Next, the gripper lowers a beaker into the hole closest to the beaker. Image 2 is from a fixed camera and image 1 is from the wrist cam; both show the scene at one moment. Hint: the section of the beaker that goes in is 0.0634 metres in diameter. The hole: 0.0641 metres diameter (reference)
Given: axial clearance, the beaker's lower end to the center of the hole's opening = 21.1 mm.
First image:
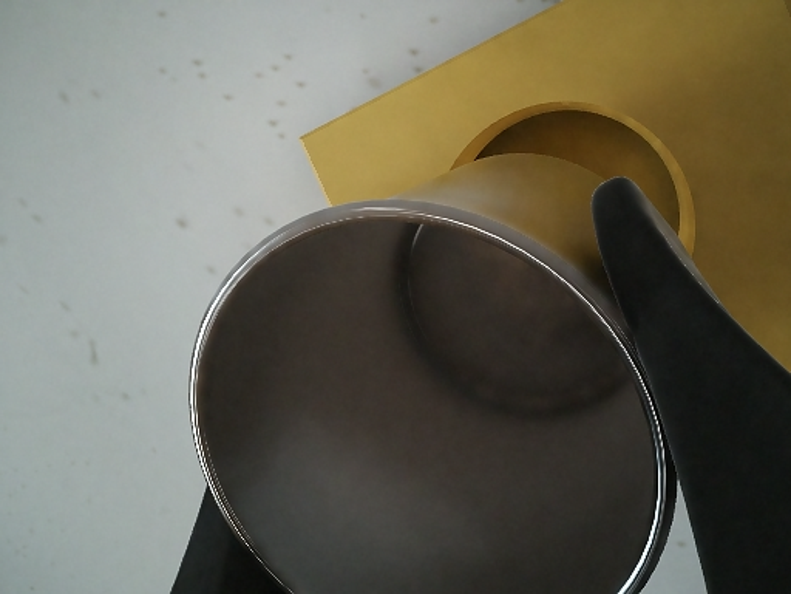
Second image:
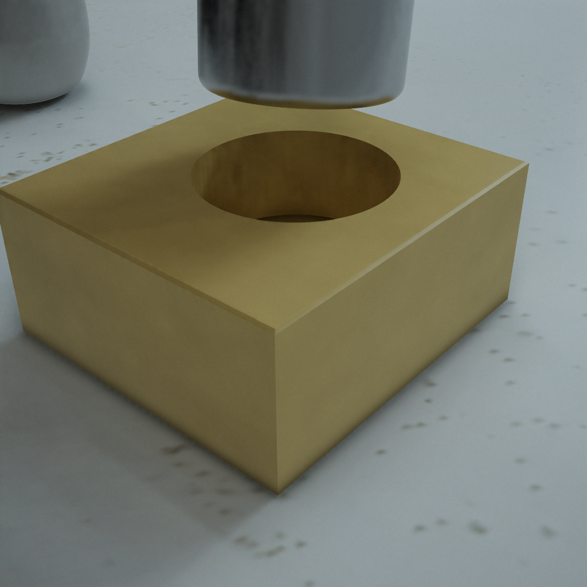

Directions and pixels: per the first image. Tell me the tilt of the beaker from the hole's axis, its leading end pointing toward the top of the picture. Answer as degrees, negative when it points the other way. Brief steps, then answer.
Leading end at [523, 288]
50 mm back along its center line: [463, 371]
If it were straight, that would be at [498, 335]
The difference has a component of 39.0 px toward the bottom of the picture
At about 5.77 px/mm, that's 39.0 / 5.77 = 6.8 mm
Its rear end leans asin(6.8 / 50) = 8° that way, so its leading end points toward the top of the picture
=> 8
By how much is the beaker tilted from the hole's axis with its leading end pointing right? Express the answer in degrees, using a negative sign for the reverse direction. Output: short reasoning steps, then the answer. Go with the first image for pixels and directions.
Leading end at [523, 288]
50 mm back along its center line: [463, 371]
If it were straight, that would be at [498, 335]
The difference has a component of 34.9 px left
At about 5.92 px/mm, that's 34.9 / 5.92 = 5.9 mm
Its rear end leans asin(5.9 / 50) = 7° that way, so its leading end points right
=> 7
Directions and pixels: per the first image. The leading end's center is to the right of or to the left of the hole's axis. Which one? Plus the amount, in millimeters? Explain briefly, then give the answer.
Leading end at [523, 288], hole at [559, 232]
Gap along the axis ≈ 21.1 mm
Pushed straight in, it lands at [529, 275]
Its miss has a component of 27.9 px left
Scale that way ≈ 4.01 px/mm
Offset = 27.9 / 4.01 = 7.0 mm
=> 7.0 mm left
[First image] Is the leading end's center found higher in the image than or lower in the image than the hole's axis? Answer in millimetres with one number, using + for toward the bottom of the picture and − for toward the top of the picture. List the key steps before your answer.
Leading end at [523, 288], hole at [559, 232]
Gap along the axis ≈ 21.1 mm
Pushed straight in, it lands at [529, 275]
Its miss has a component of 43.4 px toward the bottom of the picture
Scale that way ≈ 3.93 px/mm
Offset = 43.4 / 3.93 = 11.0 mm
=> 11.0
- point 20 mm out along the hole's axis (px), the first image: [556, 240]
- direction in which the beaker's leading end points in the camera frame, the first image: [0.35, -0.29, 0.89]
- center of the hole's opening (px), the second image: [295, 171]
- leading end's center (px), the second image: [300, 90]
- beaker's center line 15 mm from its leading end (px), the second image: [303, 39]
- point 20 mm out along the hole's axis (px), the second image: [295, 109]
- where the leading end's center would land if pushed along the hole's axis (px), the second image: [300, 154]
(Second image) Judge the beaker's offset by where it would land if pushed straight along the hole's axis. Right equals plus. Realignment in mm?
-1.7 mm
